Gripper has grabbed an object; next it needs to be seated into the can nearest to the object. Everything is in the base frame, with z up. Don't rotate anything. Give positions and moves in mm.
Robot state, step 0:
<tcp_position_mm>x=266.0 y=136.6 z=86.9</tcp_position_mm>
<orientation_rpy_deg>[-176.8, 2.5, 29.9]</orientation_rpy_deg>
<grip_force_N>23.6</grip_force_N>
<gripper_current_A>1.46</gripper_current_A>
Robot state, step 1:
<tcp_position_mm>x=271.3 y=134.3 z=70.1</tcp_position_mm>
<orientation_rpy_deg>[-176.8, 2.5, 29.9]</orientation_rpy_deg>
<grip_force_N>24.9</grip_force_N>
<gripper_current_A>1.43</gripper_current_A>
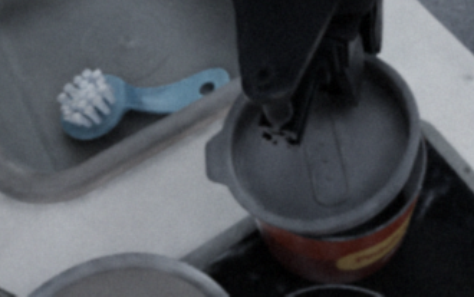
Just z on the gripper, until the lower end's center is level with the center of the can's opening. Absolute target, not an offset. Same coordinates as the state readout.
x=271.3 y=134.3 z=61.2
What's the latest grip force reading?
24.9 N
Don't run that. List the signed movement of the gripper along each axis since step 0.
x=5.3 y=-2.3 z=-16.8
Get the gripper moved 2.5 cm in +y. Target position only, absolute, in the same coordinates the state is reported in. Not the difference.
x=271.3 y=159.3 z=70.1
